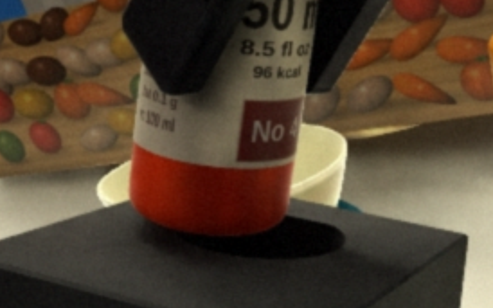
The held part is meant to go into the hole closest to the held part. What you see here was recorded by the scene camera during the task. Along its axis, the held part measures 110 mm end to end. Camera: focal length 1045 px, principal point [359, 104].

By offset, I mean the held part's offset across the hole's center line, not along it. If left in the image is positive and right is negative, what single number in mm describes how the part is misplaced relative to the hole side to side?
+11 mm
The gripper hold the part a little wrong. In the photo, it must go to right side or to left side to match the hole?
Right side
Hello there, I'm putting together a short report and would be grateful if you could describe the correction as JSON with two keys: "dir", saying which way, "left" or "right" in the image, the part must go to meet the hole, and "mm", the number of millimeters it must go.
{"dir": "right", "mm": 11}
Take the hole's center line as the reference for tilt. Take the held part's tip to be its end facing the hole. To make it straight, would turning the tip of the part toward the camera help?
Yes
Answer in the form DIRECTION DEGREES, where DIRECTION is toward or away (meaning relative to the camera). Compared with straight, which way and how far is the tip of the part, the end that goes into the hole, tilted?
away 2.4
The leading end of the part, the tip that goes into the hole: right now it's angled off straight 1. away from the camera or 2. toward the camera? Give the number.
1
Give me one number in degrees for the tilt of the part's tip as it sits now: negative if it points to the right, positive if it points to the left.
+2.4°
